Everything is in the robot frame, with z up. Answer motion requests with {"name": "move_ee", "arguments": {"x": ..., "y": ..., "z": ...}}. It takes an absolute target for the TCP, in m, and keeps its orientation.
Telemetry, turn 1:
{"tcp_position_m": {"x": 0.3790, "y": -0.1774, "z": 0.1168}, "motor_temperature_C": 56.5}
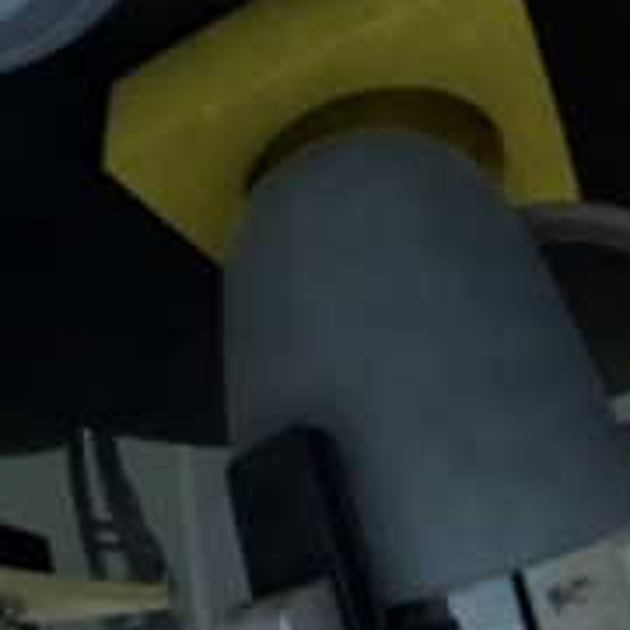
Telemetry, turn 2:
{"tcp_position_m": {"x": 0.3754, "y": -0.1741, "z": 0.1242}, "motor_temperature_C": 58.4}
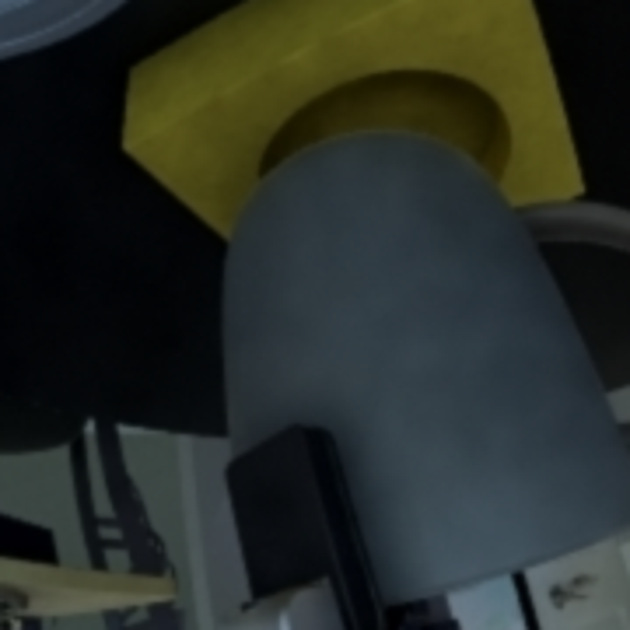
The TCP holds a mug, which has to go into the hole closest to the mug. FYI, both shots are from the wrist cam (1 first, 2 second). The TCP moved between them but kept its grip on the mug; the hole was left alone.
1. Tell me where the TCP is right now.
{"x": 0.3754, "y": -0.1741, "z": 0.1242}
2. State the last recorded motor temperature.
58.4 C
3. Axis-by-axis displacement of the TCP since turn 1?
{"x": -0.0036, "y": 0.0033, "z": 0.0074}
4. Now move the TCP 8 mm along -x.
{"name": "move_ee", "arguments": {"x": 0.3674, "y": -0.1741, "z": 0.1242}}
